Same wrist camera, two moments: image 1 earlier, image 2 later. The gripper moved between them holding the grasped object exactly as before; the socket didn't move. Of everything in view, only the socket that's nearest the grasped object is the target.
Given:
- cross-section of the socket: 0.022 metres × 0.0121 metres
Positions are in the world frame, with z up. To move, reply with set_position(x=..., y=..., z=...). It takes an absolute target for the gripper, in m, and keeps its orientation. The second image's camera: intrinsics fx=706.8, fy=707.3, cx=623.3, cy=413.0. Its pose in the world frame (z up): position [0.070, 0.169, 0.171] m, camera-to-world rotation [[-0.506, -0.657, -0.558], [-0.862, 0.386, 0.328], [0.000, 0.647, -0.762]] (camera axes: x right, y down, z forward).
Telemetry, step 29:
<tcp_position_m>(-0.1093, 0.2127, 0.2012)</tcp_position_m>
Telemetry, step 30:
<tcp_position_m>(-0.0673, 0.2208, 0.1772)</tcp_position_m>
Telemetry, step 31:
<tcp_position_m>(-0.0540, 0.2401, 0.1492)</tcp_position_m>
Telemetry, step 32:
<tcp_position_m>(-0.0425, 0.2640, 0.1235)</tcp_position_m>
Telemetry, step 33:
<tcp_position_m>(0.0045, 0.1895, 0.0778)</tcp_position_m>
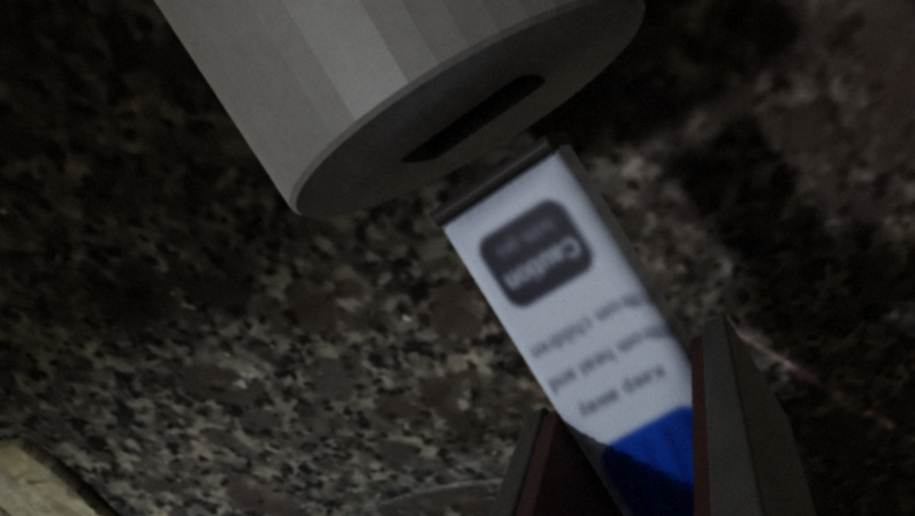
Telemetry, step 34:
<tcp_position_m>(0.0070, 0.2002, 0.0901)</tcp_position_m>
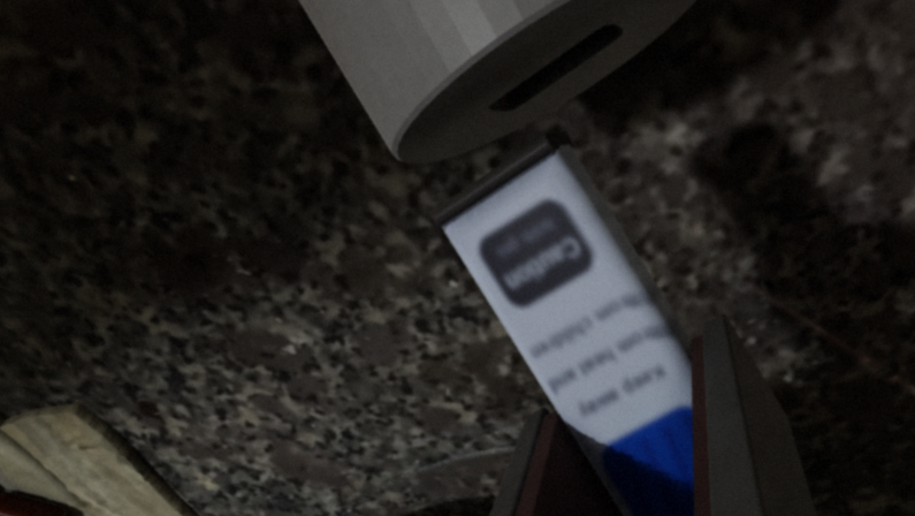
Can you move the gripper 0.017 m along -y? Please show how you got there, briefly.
Now at (0.0070, 0.2002, 0.0901)
Move by (0.0000, -0.0170, 0.0000)
x: 0.0070 + 0.0000 = 0.0070
y: 0.2002 - 0.0170 = 0.1832
z: 0.0901 + 0.0000 = 0.0901
Answer: set_position(x=0.0070, y=0.1832, z=0.0901)
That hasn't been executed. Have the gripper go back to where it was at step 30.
set_position(x=-0.0673, y=0.2208, z=0.1772)
